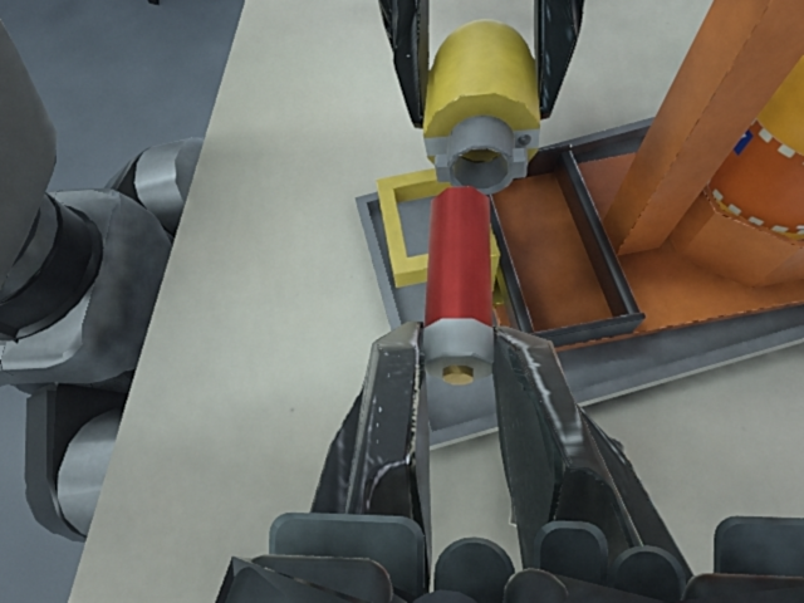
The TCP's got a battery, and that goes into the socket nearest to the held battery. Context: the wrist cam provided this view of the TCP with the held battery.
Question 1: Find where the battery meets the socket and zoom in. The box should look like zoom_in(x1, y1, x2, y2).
zoom_in(190, 0, 640, 450)
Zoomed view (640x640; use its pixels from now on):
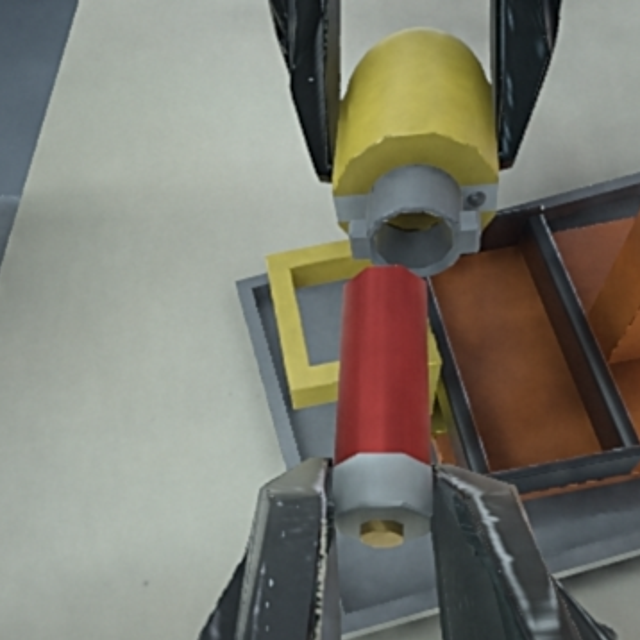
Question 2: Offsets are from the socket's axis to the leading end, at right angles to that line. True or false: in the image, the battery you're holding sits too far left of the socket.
True
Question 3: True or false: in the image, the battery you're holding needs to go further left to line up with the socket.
False
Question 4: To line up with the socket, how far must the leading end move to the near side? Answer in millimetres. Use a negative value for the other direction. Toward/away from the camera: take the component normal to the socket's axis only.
-10.4
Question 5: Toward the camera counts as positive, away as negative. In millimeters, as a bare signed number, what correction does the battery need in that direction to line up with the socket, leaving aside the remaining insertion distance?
-10.4
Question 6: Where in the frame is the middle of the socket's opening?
(413,245)
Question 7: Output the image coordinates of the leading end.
(385,291)
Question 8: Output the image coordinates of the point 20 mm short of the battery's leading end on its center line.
(383,386)
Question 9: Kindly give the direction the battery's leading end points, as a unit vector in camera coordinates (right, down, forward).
[0.07, -0.86, 0.51]
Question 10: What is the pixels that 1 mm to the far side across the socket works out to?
3.6
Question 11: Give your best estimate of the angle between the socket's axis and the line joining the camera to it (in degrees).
45 degrees
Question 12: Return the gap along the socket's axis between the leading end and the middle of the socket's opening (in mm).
21.5 mm
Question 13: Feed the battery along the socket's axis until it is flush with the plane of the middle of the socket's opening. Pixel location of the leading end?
(388,205)
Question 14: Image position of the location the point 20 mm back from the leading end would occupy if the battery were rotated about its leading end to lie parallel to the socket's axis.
(381,387)
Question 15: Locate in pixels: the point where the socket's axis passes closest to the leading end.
(412,329)
